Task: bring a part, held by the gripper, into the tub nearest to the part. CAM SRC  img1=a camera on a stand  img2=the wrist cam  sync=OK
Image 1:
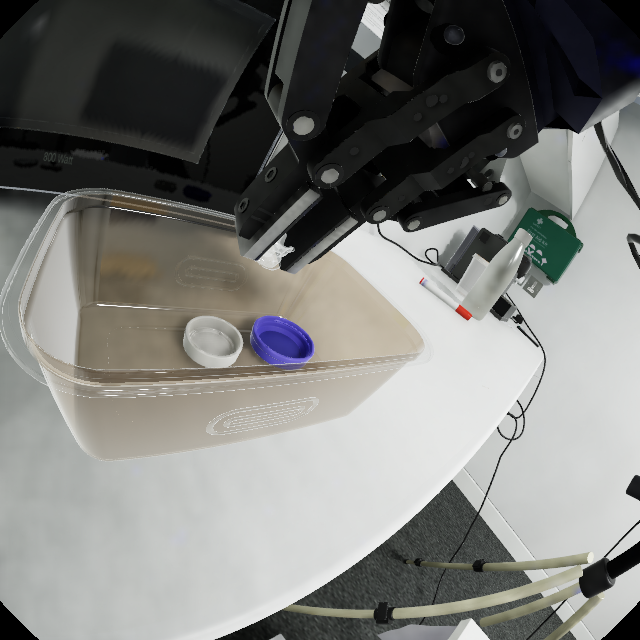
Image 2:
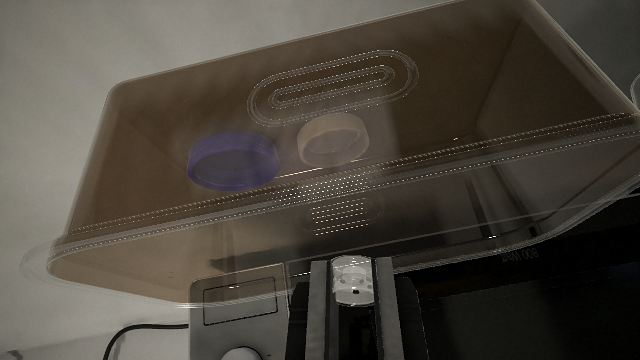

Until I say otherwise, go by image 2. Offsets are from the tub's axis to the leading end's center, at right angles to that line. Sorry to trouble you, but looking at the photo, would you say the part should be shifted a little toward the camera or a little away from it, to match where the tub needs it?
toward
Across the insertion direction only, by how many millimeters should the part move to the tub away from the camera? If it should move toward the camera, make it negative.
-4.7 mm
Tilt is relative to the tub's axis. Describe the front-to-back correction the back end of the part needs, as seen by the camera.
Leaning away from the camera
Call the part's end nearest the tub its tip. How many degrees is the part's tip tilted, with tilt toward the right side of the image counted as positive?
12°
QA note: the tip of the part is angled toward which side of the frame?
Right
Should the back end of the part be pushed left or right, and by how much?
Right, 12°
